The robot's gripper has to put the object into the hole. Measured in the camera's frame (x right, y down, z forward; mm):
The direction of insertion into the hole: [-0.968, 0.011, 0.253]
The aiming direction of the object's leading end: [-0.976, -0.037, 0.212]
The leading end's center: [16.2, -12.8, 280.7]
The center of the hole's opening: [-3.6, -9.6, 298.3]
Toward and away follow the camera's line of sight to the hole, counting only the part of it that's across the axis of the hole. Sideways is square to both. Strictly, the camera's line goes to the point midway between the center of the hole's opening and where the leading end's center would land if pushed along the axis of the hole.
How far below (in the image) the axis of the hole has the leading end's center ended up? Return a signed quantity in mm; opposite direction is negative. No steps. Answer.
-3.5

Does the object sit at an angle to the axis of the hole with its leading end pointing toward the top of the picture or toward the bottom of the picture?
up

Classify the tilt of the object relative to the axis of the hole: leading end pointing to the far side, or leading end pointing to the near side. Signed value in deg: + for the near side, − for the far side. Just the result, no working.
2

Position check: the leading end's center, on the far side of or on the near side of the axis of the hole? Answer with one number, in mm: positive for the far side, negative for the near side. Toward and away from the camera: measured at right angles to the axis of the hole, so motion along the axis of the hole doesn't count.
-11.8
